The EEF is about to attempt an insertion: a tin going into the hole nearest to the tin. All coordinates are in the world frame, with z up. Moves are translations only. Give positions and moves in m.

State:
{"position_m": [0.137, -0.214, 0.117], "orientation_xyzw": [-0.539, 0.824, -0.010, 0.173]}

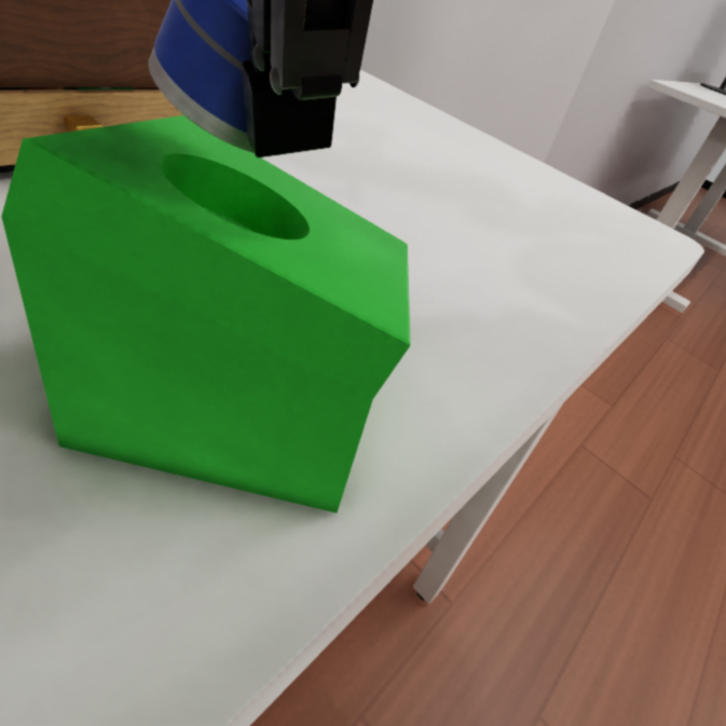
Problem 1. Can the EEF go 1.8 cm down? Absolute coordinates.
[0.137, -0.214, 0.099]
